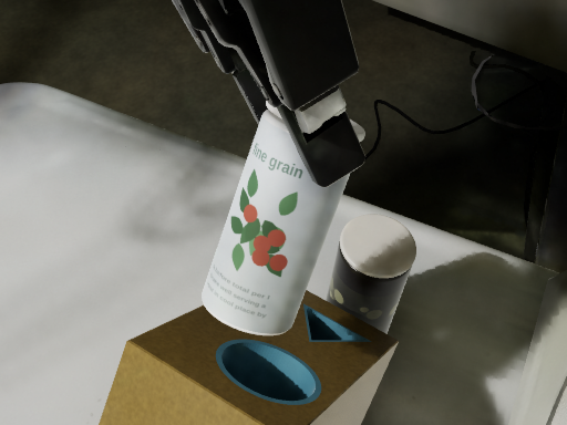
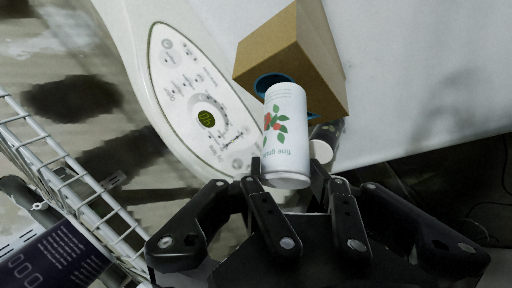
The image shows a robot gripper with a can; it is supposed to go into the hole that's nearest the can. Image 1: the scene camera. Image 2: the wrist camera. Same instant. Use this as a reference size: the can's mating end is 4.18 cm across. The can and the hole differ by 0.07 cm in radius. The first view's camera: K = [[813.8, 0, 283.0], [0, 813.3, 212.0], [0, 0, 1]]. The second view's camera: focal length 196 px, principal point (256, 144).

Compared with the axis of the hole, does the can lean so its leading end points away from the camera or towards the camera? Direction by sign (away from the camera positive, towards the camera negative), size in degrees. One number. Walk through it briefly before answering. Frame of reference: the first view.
If it were straight, the can would be seen about 65° from end-on
It's seen about 65° from end-on
Its rear end leans 65 - 65 = 0°
=> 0
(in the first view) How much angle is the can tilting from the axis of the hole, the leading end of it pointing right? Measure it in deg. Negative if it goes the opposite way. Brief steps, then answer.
Leading end at (245, 312)
50 mm back along its center line: (285, 208)
If it were straight, that would be at (285, 208)
The difference has a component of 0.7 px left
At about 2.43 px/mm, that's 0.7 / 2.43 = 0.3 mm
Its rear end leans asin(0.3 / 50) = 0° that way
=> 0
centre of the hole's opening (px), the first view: (269, 370)
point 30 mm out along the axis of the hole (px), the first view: (292, 311)
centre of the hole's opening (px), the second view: (274, 88)
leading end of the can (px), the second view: (285, 95)
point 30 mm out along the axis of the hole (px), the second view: (273, 110)
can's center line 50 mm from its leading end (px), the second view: (284, 139)
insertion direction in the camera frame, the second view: [0.09, -0.91, 0.41]
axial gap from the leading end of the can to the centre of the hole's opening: 21.3 mm
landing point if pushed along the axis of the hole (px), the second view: (285, 79)
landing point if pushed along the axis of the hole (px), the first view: (229, 353)
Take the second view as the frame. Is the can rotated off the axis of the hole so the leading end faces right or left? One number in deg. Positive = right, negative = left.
0
